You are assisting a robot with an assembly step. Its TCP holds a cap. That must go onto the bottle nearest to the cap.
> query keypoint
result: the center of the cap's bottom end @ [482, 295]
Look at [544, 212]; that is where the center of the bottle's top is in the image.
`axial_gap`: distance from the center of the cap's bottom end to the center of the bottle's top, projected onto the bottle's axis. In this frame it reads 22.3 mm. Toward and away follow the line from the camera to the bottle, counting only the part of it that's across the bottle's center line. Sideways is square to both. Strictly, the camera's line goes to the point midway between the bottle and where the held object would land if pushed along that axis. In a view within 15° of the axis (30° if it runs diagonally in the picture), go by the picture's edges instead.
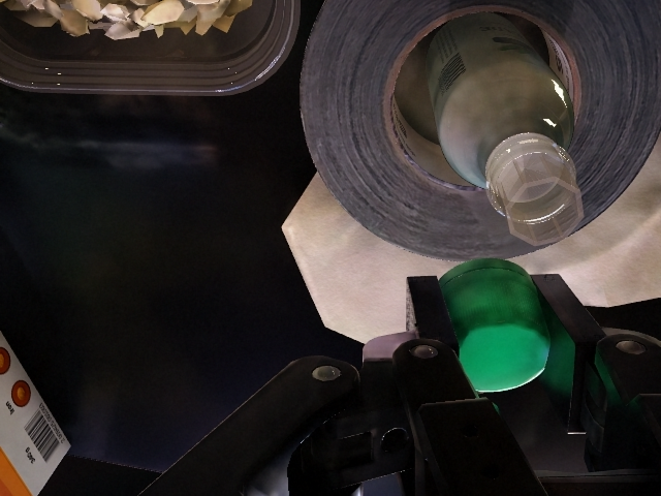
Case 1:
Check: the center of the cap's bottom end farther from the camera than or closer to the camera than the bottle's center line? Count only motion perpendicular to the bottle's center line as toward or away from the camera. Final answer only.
farther
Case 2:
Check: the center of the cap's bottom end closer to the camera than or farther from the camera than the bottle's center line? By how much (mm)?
farther, 4.4 mm
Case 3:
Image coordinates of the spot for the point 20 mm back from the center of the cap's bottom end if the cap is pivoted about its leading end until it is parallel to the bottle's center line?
[493, 345]
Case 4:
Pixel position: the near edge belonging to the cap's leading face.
[467, 260]
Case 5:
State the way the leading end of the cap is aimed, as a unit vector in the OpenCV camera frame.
[0.02, -0.65, 0.76]
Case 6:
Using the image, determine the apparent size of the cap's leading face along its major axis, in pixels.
103 px
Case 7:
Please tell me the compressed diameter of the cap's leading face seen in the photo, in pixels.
70 px
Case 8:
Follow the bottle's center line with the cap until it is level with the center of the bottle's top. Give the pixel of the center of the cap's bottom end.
[471, 250]
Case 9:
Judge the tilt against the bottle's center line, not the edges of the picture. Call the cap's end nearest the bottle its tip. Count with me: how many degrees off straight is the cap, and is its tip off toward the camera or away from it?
11 degrees, toward the camera.
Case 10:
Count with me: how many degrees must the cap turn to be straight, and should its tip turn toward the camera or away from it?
11 degrees, away from the camera.
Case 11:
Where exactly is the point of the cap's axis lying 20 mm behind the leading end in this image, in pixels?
[496, 357]
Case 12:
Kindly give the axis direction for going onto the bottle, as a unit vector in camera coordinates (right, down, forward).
[0.07, -0.50, 0.86]
